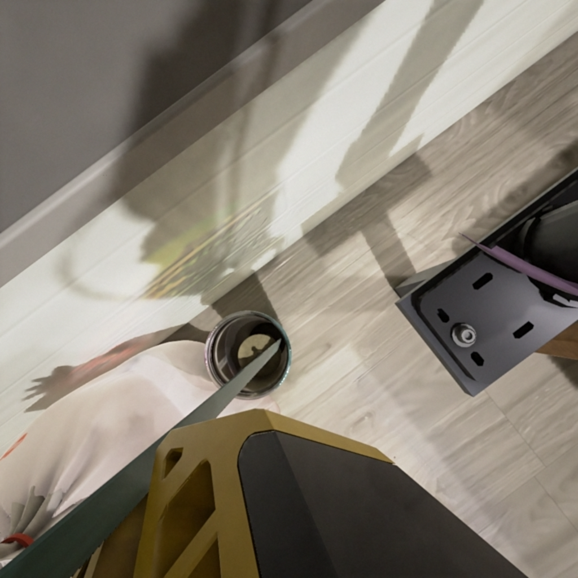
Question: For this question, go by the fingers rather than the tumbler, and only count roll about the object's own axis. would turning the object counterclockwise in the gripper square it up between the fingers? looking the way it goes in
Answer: no

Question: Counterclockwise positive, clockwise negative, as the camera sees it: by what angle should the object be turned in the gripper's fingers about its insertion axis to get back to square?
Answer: -19.9°

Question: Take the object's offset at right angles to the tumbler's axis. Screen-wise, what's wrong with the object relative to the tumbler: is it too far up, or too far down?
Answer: It's too far up on the screen.

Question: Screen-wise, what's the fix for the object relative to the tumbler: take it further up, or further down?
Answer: Take it further down on the screen.

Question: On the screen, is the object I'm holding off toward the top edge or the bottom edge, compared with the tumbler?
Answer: top

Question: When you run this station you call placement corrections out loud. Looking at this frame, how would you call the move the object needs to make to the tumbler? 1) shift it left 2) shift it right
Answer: 1

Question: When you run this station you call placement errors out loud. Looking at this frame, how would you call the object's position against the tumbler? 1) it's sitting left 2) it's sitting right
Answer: 2
